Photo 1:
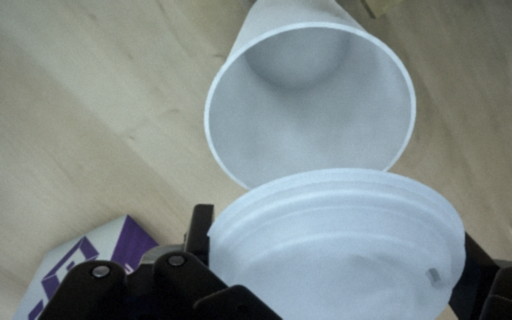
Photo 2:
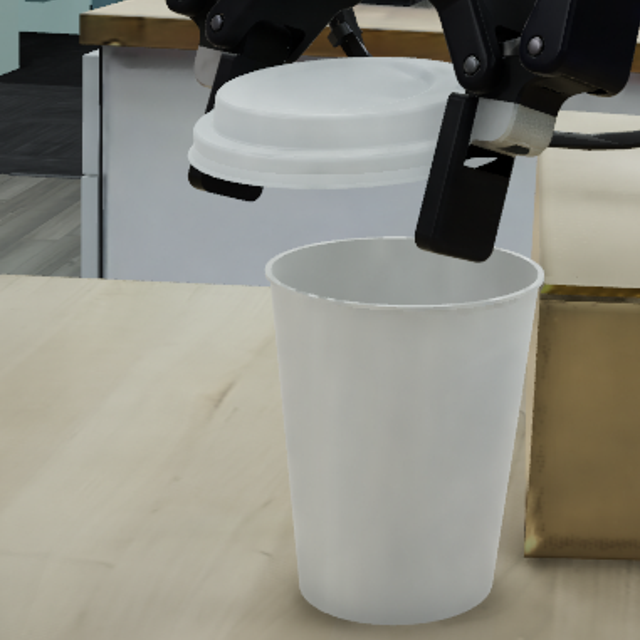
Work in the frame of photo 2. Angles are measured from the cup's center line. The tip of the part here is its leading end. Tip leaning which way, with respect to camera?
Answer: Away from the camera.
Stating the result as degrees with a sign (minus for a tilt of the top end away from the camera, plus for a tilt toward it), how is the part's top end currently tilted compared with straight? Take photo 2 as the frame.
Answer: +5°
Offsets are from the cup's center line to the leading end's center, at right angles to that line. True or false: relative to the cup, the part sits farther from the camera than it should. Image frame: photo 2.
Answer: False
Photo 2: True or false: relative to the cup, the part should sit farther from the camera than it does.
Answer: True
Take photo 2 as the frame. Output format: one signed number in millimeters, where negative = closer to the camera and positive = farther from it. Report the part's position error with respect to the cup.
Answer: -24
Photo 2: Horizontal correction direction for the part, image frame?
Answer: right
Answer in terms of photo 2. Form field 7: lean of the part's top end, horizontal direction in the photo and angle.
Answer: Left, 5°
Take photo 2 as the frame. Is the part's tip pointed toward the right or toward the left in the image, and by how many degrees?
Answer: Toward the right, 5°
